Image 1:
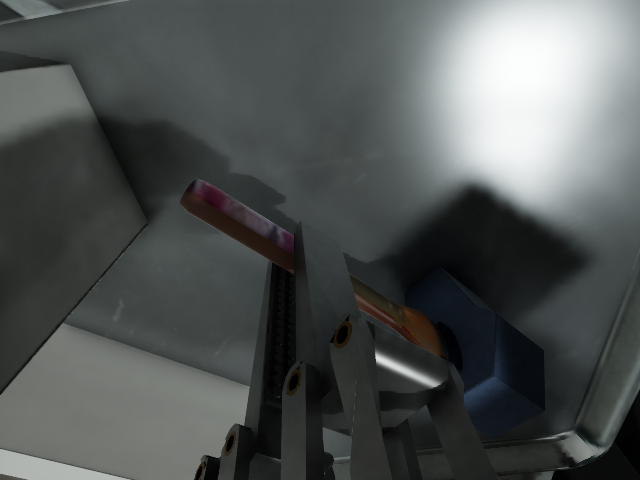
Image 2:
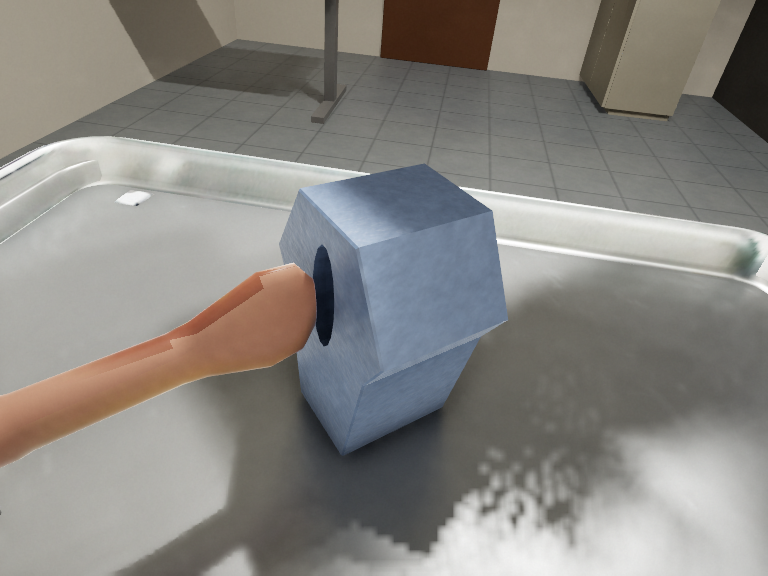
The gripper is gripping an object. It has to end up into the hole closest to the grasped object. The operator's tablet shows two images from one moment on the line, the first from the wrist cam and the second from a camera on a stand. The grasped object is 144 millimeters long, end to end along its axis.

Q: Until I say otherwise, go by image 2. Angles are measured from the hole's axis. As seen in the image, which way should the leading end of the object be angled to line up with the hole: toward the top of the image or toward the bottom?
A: bottom
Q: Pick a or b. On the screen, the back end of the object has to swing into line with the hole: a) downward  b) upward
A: b
